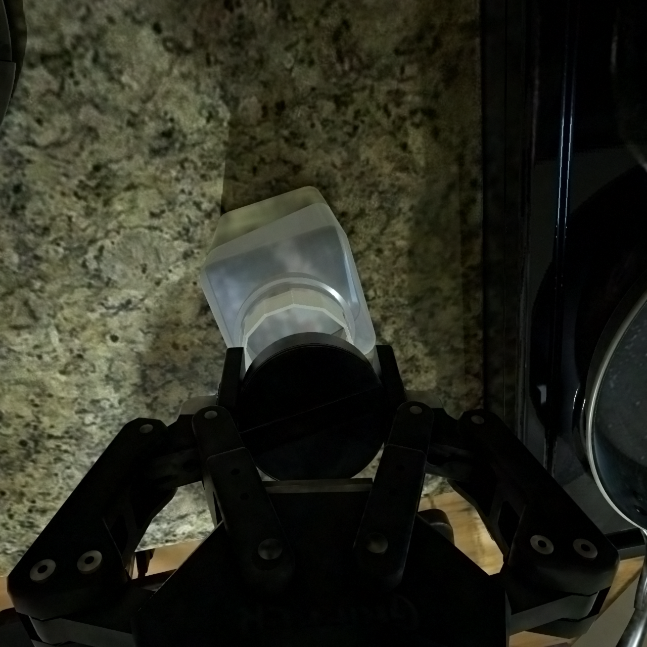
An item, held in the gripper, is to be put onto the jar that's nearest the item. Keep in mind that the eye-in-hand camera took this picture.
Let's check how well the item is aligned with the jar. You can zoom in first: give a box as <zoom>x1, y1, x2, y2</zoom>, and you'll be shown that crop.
<zoom>220, 210, 520, 510</zoom>
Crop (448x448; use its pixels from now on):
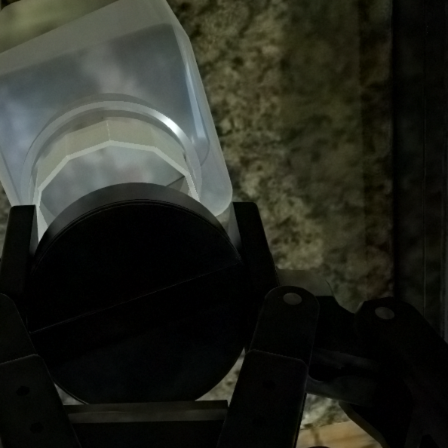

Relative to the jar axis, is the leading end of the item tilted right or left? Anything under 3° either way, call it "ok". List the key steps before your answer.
Leading end at [135, 282]
20 mm back along its center line: [140, 314]
If it were straight, that would be at [142, 327]
The difference has a component of 0.2 px left
At about 4.34 px/mm, that's 0.2 / 4.34 = 0.0 mm
Its rear end leans asin(0.0 / 20) = 0° that way
=> ok

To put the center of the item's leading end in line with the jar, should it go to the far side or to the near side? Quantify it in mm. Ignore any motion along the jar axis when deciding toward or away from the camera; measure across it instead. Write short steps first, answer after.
Leading end at [135, 282], jar at [117, 221]
Gap along the axis ≈ 18.6 mm
Pushed straight on, it lands at [129, 246]
Its miss has a component of 27.0 px to the far side
Scale that way ≈ 3.2 px/mm
Offset = 27.0 / 3.2 = 8.4 mm
=> near side, 8.4 mm

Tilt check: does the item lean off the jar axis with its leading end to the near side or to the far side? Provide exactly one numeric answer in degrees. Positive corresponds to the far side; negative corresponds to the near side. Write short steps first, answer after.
Leading end at [135, 282]
20 mm back along its center line: [140, 314]
If it were straight, that would be at [142, 327]
The difference has a component of 12.6 px to the near side
At about 3.61 px/mm, that's 12.6 / 3.61 = 3.5 mm
Its rear end leans asin(3.5 / 20) = 10° that way, so its leading end points to the far side
=> 10

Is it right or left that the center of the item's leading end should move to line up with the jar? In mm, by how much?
left, 2.1 mm

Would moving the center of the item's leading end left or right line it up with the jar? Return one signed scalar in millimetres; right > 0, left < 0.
-2.1
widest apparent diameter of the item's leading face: 208 px
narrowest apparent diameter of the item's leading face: 193 px
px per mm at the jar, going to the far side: 3.3
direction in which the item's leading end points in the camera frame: [-0.09, -0.23, 0.97]
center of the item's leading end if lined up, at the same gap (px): [122, 254]
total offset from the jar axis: 8.7 mm
